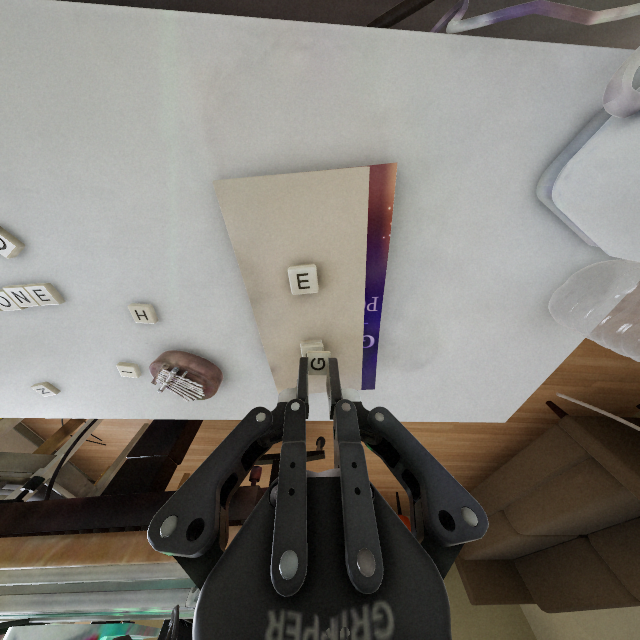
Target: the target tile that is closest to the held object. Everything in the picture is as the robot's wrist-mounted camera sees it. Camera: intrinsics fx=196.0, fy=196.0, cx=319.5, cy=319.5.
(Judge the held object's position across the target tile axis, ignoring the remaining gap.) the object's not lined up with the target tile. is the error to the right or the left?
to the right
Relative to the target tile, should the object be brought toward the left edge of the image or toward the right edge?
It should be brought toward the left edge.
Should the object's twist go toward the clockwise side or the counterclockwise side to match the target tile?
counterclockwise
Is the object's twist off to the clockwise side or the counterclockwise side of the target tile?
clockwise
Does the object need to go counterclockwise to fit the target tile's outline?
Yes
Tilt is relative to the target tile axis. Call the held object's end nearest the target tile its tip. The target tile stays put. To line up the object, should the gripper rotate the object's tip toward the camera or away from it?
Rotate the tip 25° toward the camera.
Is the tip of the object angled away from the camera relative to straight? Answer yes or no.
yes
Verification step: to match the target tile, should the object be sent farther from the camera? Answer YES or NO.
YES
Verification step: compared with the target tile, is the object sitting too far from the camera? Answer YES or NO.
NO
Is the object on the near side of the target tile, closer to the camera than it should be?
Yes
